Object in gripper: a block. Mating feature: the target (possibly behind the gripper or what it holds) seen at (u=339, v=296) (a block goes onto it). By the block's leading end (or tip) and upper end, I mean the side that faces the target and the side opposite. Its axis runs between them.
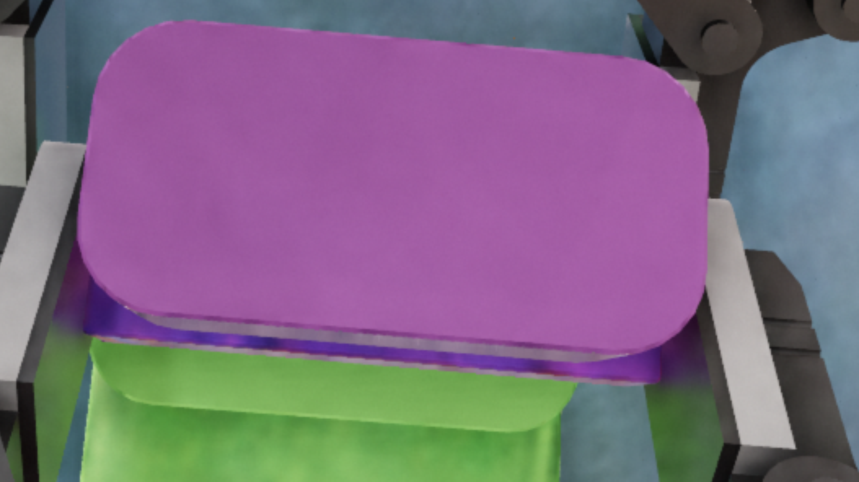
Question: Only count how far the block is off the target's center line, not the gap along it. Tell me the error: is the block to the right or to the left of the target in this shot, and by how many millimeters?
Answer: To the right, 4 millimeters
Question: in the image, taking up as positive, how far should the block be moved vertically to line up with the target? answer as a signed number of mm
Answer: -8 mm
